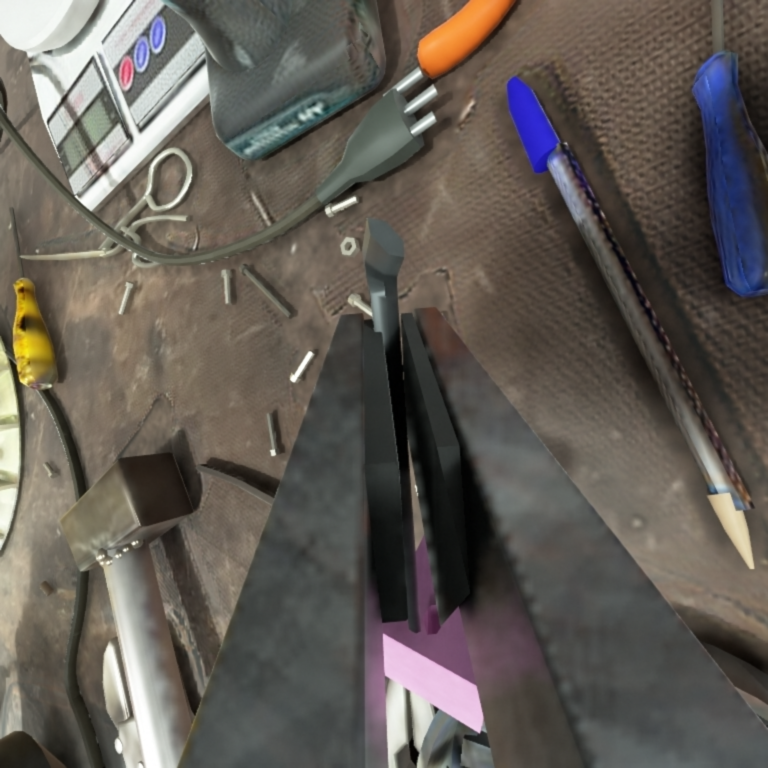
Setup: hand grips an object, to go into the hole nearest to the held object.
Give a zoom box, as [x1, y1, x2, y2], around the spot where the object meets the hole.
[300, 430, 550, 680]
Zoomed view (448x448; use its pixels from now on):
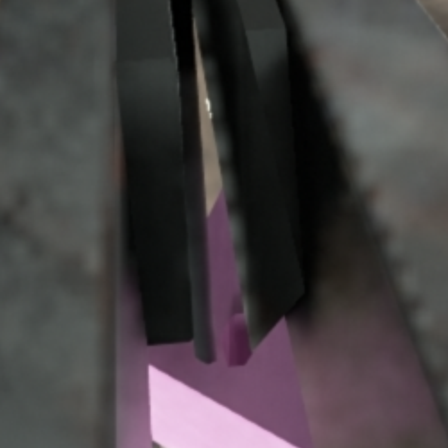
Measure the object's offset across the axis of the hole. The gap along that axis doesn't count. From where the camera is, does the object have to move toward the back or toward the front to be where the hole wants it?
back
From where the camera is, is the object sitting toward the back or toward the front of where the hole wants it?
front
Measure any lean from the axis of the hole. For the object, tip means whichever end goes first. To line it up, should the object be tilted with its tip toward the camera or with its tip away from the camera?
Tilt it 25° with its tip away from the camera.
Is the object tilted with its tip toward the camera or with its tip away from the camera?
It's tilted 25° with its tip toward the camera.
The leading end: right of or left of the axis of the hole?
Left
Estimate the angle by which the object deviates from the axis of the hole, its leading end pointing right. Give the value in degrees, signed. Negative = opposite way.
3
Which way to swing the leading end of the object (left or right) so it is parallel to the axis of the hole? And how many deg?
Left, 3 degrees
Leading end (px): (211, 363)
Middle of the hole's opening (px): (239, 338)
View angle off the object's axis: 47 degrees
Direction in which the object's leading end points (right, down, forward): [0.11, 0.98, 0.19]
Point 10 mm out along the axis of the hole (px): (238, 292)
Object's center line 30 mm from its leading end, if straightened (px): (199, 200)
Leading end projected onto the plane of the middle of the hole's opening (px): (211, 367)
